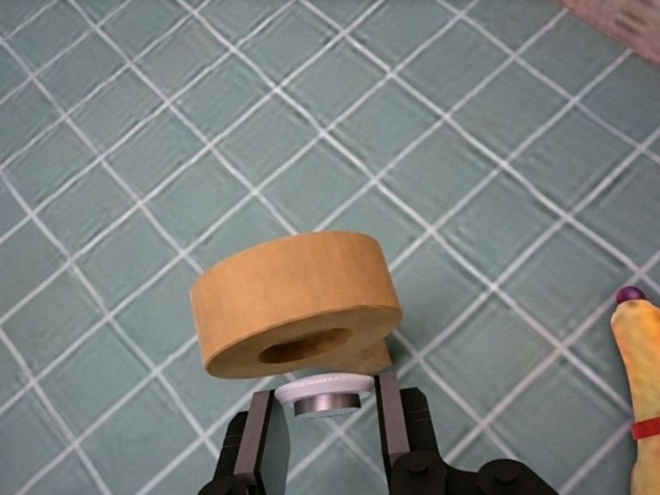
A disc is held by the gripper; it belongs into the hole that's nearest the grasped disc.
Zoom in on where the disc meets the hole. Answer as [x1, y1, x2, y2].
[230, 280, 420, 470]
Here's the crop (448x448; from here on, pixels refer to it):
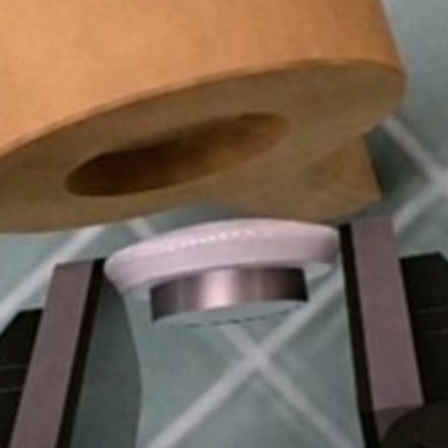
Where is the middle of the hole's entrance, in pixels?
[179, 156]
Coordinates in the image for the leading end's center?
[220, 226]
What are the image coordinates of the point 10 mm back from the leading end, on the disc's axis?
[230, 308]
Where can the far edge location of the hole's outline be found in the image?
[187, 182]
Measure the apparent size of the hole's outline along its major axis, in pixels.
237 px
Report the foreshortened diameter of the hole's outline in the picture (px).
57 px
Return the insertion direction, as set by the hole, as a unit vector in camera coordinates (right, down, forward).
[-0.27, -0.89, 0.37]
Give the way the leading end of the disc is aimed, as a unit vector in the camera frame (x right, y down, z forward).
[-0.12, -0.92, 0.36]
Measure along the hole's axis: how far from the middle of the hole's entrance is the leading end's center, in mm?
12.5 mm
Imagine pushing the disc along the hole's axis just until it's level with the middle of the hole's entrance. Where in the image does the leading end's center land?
[195, 131]
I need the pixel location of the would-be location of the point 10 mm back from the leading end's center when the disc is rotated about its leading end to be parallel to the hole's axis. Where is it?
[242, 305]
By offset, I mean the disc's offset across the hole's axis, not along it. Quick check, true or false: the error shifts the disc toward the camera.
True
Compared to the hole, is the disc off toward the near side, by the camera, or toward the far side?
Toward the near side, 10.8 mm.
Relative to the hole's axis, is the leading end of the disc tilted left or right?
Right
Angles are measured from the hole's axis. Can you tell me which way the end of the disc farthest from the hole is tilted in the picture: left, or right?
Left
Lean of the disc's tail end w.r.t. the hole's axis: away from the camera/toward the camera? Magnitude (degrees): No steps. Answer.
Away, 1°
